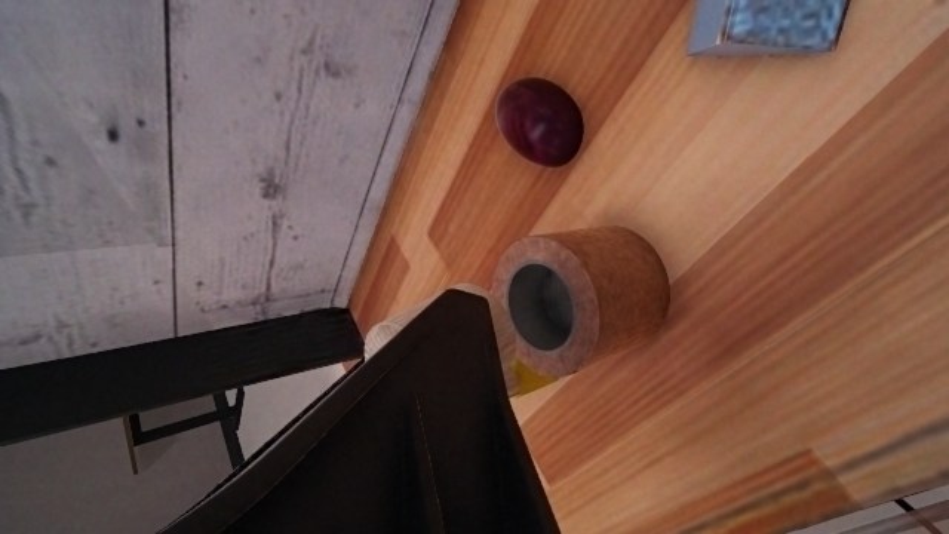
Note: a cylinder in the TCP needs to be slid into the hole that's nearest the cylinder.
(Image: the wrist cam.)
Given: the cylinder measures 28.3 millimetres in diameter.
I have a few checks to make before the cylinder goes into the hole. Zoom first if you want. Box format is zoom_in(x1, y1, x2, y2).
zoom_in(380, 170, 650, 440)
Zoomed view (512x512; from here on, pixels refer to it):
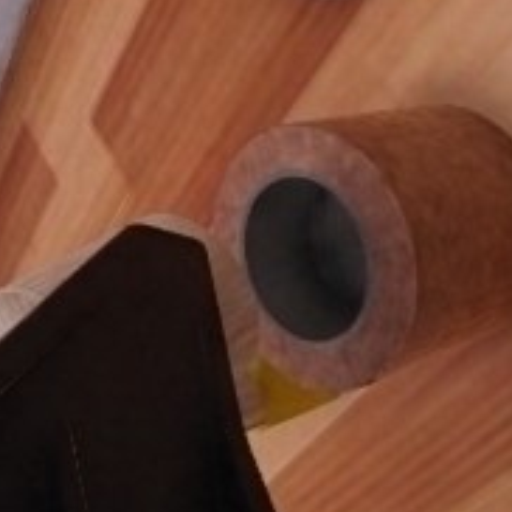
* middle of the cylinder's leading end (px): [184, 300]
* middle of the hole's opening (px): [301, 259]
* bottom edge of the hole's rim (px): [325, 341]
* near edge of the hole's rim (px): [362, 242]
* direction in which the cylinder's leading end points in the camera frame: [0.62, -0.30, 0.72]
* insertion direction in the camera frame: [0.78, -0.14, 0.61]
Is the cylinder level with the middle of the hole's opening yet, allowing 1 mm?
no
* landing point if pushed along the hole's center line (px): [316, 262]
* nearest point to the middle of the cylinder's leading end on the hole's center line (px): [170, 295]
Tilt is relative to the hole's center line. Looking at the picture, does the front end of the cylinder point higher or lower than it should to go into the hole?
higher
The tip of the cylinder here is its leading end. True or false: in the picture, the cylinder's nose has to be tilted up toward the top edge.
False
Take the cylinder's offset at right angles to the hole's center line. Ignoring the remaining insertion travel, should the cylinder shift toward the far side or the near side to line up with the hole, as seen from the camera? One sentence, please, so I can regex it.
It should shift toward the far side.
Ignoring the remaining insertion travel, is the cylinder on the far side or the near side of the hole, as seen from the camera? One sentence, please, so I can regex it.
It is on the near side.
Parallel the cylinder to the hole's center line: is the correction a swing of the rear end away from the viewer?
yes
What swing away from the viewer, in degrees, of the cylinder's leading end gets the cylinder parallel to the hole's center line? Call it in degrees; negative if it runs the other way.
-8
